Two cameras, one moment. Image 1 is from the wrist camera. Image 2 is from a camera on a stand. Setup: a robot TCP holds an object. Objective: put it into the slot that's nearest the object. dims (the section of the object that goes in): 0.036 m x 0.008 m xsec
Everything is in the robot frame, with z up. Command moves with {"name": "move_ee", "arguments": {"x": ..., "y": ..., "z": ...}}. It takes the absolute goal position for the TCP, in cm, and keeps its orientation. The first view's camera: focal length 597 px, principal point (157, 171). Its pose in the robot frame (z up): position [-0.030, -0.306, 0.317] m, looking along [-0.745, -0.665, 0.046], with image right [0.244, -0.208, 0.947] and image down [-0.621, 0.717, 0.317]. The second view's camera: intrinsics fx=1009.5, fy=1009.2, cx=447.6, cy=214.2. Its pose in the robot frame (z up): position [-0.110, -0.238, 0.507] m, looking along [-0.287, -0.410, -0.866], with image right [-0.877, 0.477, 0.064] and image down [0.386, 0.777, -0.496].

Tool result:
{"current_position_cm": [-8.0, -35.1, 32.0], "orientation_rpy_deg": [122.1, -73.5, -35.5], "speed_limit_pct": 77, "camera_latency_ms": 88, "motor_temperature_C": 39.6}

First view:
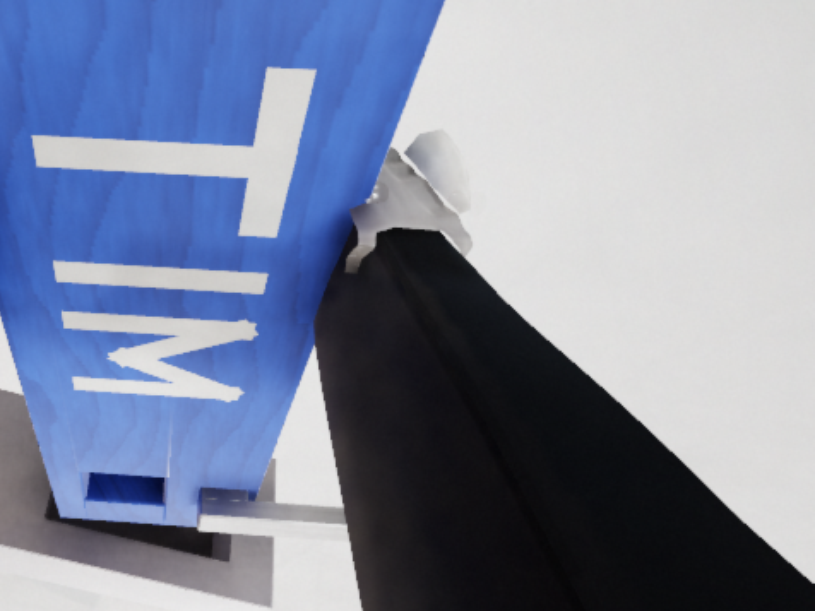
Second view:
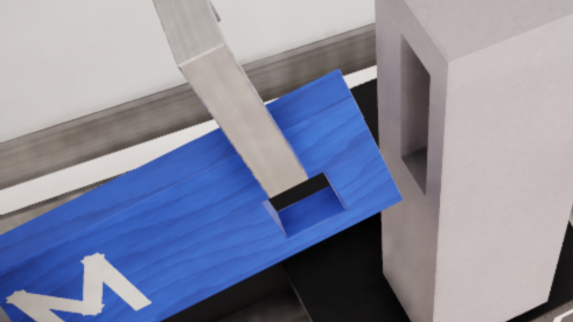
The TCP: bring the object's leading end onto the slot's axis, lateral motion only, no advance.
{"name": "move_ee", "arguments": {"x": -8.0, "y": -35.1, "z": 32.0}}

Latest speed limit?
77%
